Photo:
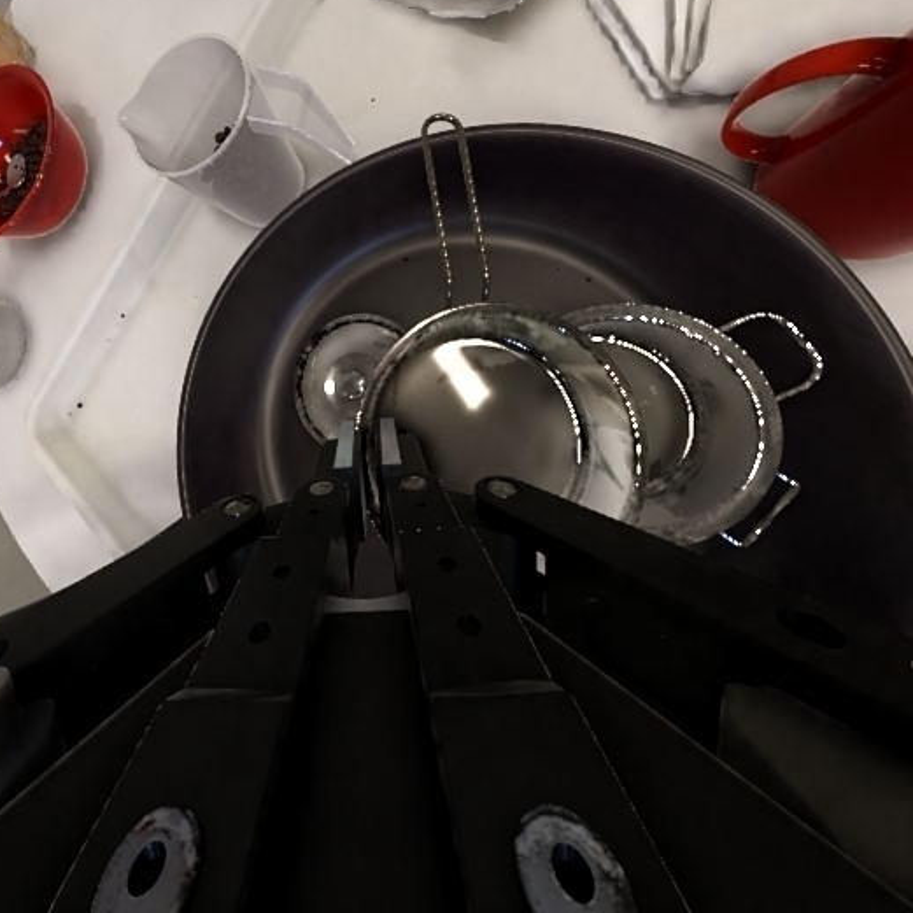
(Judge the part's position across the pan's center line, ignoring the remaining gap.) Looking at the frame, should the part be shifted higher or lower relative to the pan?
Lower
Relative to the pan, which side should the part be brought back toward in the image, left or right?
Left
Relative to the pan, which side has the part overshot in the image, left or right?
Right
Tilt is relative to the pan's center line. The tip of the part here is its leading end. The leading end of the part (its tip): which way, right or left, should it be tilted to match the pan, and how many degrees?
Right, 20.2°
